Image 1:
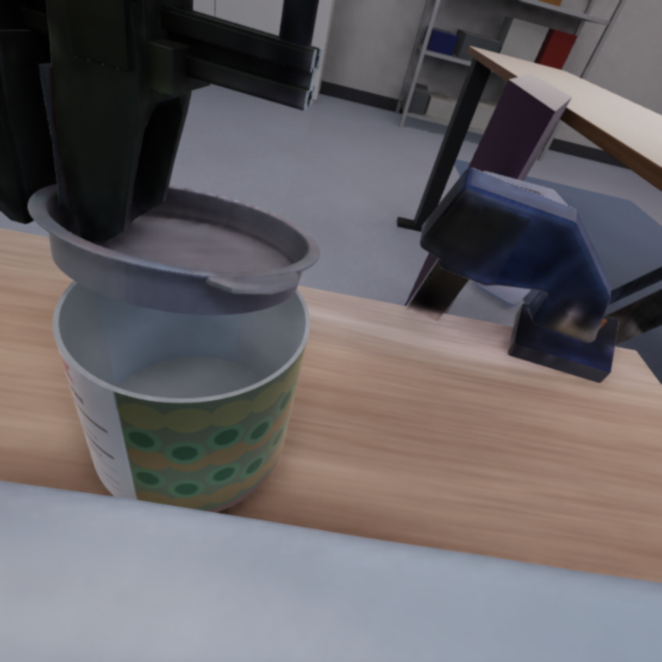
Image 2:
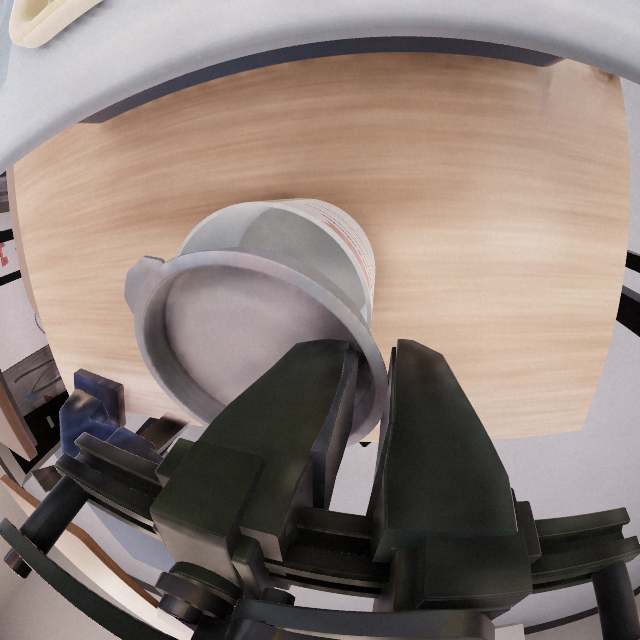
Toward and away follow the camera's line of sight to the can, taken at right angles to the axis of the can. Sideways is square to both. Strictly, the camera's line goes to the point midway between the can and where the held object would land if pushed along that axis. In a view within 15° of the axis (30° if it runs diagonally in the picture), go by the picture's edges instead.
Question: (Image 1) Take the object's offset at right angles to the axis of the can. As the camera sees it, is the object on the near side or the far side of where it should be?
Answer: the far side
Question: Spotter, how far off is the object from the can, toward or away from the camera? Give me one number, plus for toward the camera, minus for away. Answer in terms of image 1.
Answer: -8 mm
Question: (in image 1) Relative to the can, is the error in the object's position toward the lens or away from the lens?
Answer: Away from the lens
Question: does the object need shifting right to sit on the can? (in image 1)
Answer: yes
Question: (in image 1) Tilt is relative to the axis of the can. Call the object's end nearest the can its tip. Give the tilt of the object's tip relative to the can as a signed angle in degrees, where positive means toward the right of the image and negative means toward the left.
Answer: -6.4°
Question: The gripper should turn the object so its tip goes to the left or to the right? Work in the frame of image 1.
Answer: So the tip goes to the right.
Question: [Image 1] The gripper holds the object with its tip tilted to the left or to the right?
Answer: The tip is tilted to the left.
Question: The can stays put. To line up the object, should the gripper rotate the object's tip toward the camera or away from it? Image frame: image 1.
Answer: Rotate the tip 11.4° away from the camera.
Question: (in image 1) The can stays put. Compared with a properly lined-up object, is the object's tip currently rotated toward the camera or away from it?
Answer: The tip is rotated 11.4° toward the camera.
